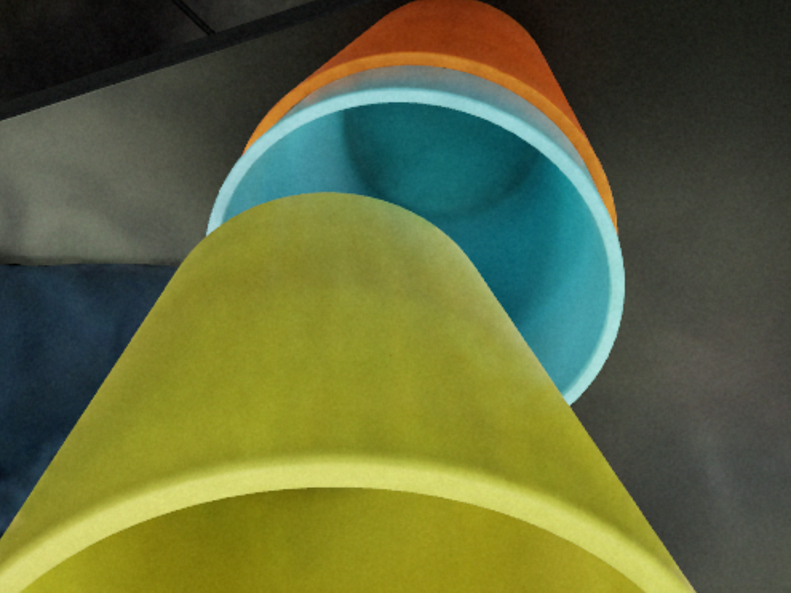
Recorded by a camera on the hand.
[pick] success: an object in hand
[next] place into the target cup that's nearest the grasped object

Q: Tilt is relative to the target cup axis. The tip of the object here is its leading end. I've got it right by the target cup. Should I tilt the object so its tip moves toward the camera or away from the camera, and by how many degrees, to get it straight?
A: Tip toward the camera, 5.9°

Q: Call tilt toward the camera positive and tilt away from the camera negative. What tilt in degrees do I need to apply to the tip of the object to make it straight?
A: +5.9°

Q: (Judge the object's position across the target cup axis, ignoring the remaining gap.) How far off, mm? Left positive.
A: 10.9 mm

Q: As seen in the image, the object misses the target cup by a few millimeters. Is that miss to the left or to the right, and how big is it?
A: To the left, 10.9 mm

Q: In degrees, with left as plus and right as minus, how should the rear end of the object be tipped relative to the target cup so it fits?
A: +9.6°

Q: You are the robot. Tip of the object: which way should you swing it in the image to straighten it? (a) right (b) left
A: a

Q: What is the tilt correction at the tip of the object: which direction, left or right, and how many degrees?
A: Right, 9.6°

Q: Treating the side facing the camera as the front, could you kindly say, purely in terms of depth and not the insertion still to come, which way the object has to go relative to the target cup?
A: Toward the back

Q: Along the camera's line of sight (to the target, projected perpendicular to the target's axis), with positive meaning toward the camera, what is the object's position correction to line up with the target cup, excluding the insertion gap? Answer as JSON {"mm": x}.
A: {"mm": -1.0}

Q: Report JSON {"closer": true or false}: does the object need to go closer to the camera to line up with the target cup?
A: {"closer": false}
